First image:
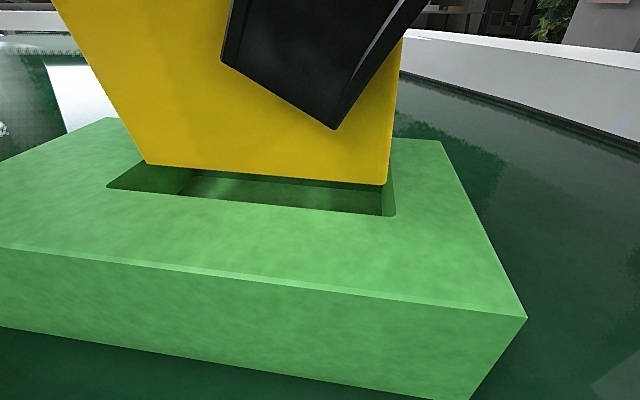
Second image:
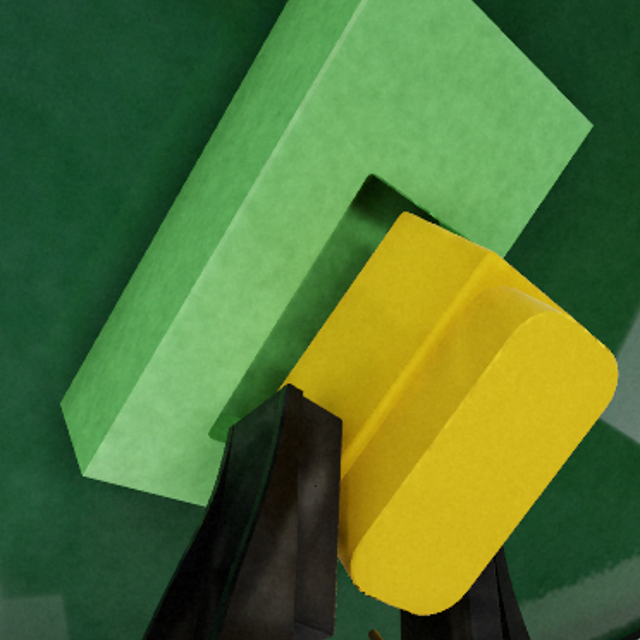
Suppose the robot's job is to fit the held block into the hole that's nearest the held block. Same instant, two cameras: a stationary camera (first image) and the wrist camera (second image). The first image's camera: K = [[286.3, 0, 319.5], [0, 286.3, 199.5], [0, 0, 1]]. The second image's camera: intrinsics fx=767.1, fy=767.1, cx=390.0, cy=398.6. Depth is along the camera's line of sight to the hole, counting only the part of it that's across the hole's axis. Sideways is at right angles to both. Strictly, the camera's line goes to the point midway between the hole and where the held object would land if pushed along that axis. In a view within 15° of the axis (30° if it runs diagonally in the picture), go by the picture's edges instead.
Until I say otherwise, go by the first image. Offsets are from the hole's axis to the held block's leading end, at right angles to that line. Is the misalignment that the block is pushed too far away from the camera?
Yes
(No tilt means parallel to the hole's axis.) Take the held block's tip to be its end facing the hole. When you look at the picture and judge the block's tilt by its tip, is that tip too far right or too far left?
The tip is too far right.
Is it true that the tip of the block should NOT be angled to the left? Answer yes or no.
no
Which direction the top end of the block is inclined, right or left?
It is inclined to the left.
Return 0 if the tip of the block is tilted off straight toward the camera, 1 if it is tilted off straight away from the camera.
1
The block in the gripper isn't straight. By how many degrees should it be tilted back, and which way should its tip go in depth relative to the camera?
7°, tip toward the camera
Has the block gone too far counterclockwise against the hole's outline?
No
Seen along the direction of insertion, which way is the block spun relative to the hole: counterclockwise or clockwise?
It's spun clockwise.
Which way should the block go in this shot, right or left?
It should go left.
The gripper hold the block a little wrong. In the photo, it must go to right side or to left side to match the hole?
Left side
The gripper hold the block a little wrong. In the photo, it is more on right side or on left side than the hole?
Right side
